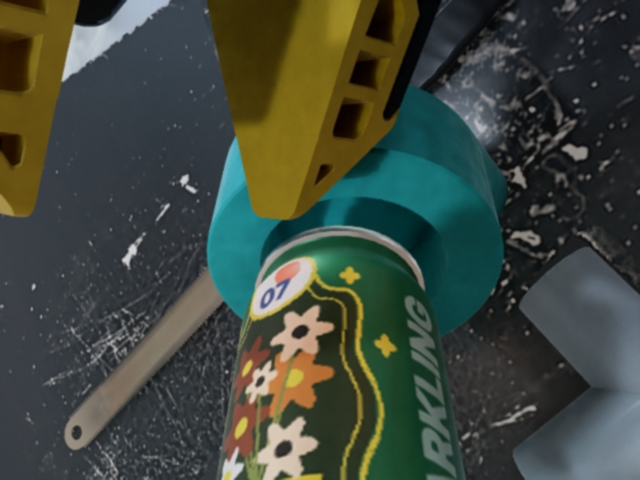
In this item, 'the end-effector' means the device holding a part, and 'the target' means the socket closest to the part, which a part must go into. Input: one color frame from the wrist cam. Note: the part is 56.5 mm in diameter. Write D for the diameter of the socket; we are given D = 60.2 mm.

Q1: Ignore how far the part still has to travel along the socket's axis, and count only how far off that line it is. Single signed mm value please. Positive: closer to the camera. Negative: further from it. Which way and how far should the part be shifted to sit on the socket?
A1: 1
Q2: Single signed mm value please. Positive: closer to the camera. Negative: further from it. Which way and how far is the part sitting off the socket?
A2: -1
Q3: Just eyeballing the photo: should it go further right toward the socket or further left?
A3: It should go further right.
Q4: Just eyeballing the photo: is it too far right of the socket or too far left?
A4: It's too far left.
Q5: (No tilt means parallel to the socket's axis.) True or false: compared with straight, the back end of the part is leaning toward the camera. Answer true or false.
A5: true
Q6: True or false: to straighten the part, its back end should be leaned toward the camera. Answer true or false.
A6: false
